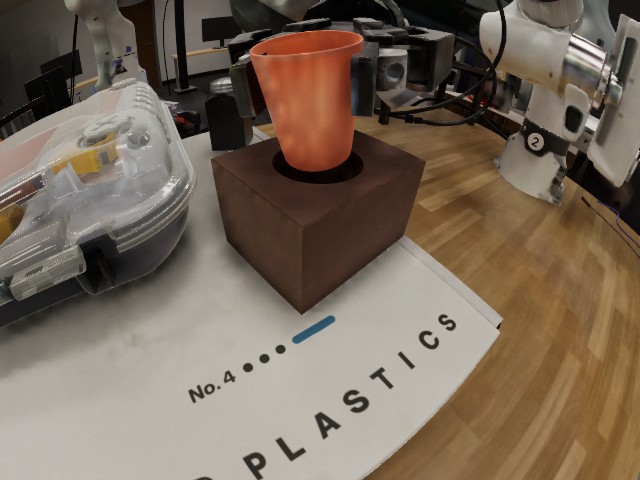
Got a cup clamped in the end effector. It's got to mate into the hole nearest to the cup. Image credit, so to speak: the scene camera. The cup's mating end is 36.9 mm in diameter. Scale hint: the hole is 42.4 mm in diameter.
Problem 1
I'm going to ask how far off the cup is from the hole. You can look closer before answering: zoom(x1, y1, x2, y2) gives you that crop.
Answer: zoom(150, 0, 420, 270)
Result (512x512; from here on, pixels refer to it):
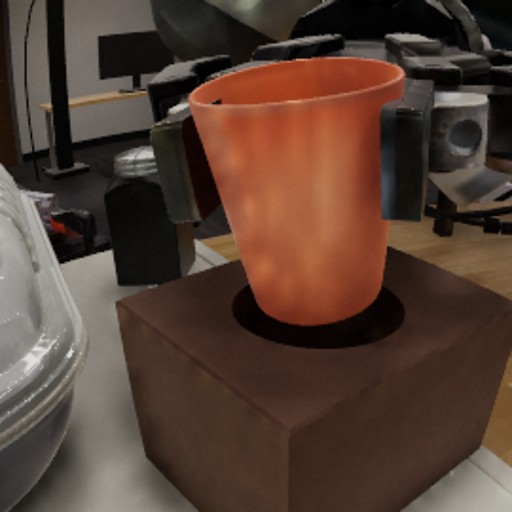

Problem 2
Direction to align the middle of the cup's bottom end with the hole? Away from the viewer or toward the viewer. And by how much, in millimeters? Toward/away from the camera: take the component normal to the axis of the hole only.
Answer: Toward, 0.9 mm

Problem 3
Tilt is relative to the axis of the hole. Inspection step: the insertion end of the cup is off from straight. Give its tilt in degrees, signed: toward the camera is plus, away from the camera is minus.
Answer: -10.8°

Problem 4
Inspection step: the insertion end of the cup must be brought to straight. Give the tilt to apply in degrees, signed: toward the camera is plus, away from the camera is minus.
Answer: 10.8°

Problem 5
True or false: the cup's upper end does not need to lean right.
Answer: false

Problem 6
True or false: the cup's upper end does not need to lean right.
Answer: false

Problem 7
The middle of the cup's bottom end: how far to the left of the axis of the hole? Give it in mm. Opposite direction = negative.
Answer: 0.4
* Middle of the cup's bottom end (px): (318, 289)
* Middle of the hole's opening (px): (319, 304)
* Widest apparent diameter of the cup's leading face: 125 px
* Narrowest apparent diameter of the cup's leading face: 72 px
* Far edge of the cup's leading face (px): (319, 256)
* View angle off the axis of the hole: 63.3°
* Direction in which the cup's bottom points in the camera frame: [0.08, 0.59, 0.80]
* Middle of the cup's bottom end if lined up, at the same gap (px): (319, 291)
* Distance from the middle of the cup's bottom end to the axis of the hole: 0.9 mm
